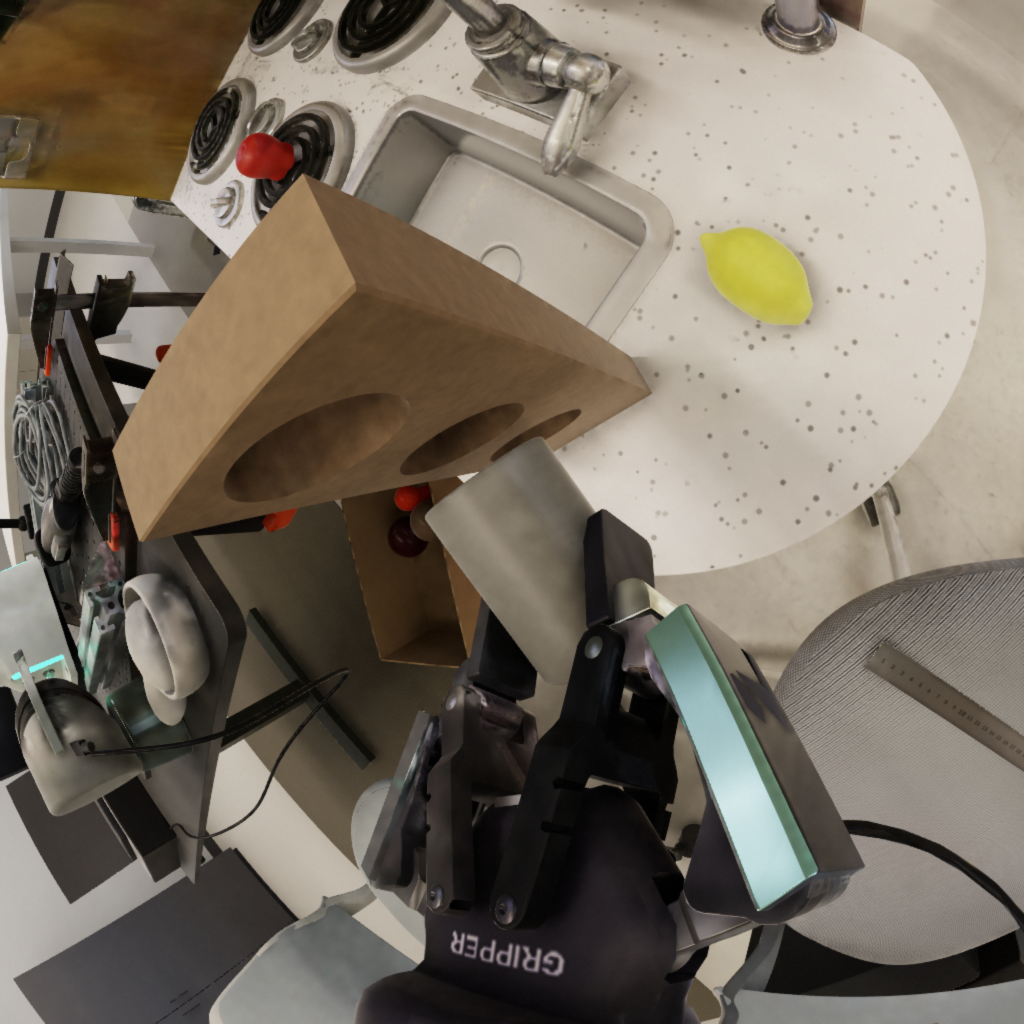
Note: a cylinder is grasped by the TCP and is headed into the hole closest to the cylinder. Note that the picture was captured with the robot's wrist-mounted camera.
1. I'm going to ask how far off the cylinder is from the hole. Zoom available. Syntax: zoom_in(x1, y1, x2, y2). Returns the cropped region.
zoom_in(280, 400, 640, 760)
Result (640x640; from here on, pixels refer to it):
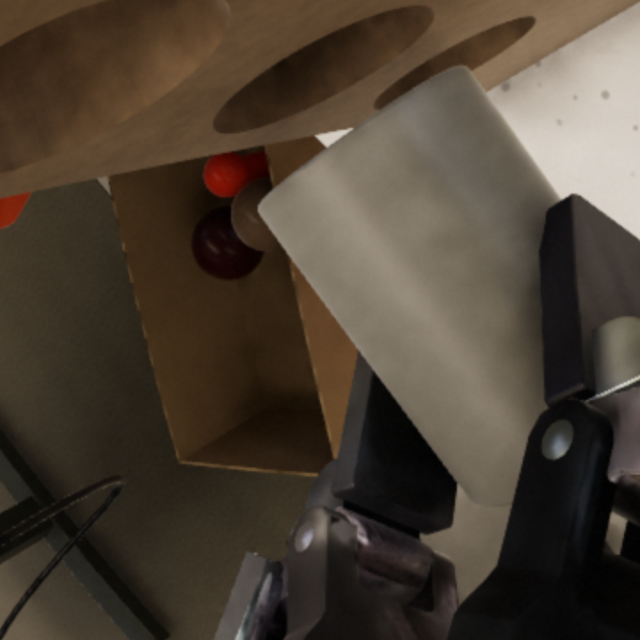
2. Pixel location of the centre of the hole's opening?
[325, 72]
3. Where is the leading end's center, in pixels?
[358, 134]
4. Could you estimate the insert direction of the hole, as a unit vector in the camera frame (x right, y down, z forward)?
[-0.47, -0.88, 0.06]
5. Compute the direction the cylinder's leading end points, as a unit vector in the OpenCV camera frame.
[-0.58, -0.81, -0.01]
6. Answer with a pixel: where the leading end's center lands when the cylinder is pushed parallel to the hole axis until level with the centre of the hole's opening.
[322, 65]
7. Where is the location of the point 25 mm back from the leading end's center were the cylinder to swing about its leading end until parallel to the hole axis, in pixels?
[428, 267]
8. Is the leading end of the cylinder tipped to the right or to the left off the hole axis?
left
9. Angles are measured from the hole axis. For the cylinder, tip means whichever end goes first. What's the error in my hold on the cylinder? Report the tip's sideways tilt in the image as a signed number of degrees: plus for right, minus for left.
-8°
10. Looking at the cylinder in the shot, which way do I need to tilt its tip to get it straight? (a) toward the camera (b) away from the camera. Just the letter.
b
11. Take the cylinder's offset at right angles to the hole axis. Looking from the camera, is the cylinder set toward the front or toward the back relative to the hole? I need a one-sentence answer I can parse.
It is set toward the front.
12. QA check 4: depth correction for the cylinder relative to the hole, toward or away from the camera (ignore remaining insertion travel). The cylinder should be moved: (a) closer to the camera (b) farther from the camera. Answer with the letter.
b
